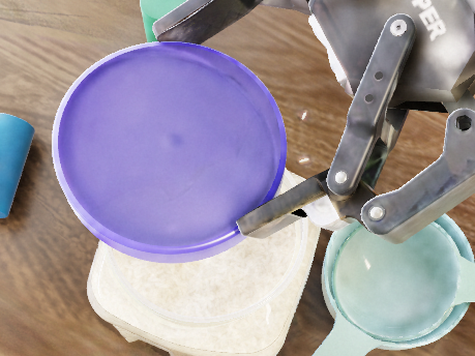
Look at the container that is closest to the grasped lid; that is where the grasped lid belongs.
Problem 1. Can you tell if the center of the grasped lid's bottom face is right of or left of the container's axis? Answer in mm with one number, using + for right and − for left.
-9
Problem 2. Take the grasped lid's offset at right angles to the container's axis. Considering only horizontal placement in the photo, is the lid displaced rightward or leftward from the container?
It's displaced leftward.
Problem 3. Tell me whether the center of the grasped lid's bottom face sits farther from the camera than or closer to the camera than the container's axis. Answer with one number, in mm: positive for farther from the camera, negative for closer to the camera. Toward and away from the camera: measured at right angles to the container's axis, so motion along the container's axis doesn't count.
27
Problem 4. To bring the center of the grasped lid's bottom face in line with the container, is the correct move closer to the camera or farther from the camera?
closer
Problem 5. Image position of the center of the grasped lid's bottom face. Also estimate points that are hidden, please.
(173, 155)
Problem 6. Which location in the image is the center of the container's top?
(207, 222)
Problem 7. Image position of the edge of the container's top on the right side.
(306, 206)
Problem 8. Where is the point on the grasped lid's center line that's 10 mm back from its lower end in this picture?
(172, 146)
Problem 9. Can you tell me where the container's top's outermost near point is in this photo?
(224, 321)
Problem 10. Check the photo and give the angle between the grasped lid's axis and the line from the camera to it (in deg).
23.0
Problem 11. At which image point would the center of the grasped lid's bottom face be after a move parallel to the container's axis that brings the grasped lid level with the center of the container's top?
(176, 168)
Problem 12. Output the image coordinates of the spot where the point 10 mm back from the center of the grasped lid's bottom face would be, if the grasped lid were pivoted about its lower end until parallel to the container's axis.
(171, 146)
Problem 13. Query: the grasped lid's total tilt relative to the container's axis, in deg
1.1
